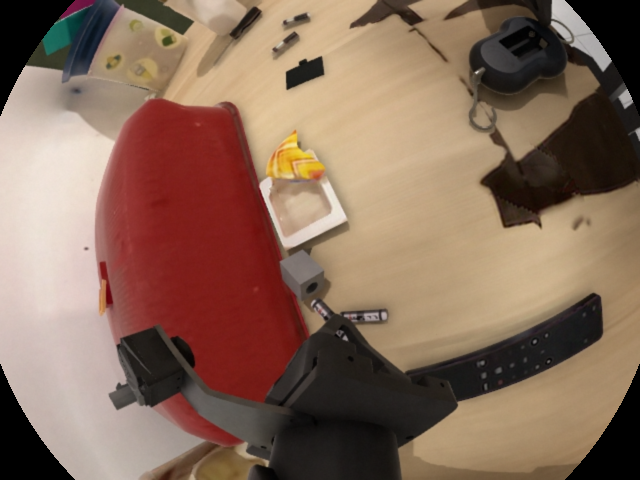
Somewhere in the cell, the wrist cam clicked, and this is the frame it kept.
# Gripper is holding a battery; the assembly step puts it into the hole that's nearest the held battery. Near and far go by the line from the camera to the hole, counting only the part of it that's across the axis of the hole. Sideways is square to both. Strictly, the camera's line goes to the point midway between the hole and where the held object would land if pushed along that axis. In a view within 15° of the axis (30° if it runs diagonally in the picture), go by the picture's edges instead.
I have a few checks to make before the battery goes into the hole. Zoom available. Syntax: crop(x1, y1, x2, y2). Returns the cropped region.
crop(250, 260, 350, 360)
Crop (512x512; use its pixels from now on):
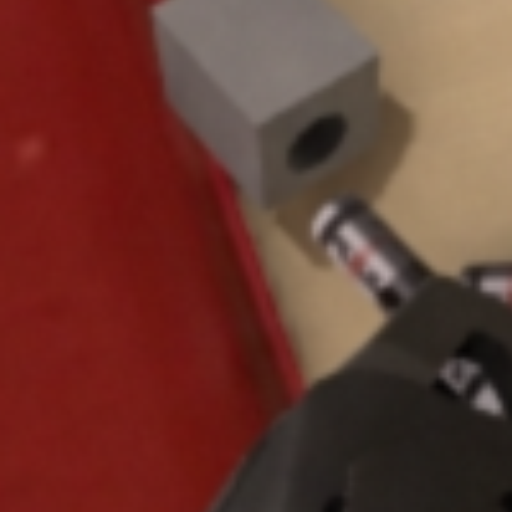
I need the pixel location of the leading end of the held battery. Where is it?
[331, 209]
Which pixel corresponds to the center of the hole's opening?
[317, 143]
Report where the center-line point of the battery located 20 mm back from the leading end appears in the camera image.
[410, 294]
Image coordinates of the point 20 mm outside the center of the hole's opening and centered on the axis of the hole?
[394, 223]
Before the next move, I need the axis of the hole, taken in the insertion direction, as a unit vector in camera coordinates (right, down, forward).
[-0.62, -0.53, 0.58]
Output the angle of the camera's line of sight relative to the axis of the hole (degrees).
60.9 degrees
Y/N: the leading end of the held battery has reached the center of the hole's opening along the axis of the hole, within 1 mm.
no
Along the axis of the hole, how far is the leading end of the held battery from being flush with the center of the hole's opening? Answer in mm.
9 mm
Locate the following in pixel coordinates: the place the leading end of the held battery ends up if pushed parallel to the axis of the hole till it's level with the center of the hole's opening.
[296, 172]
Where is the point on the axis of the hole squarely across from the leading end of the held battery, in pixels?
[353, 180]
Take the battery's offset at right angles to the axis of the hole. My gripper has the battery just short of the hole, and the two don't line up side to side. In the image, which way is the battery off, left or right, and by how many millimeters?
Left, 6 mm
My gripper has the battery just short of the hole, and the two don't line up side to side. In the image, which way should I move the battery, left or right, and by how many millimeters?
Right, 6 mm
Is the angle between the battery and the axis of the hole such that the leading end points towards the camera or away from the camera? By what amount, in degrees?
towards, 0.2 degrees
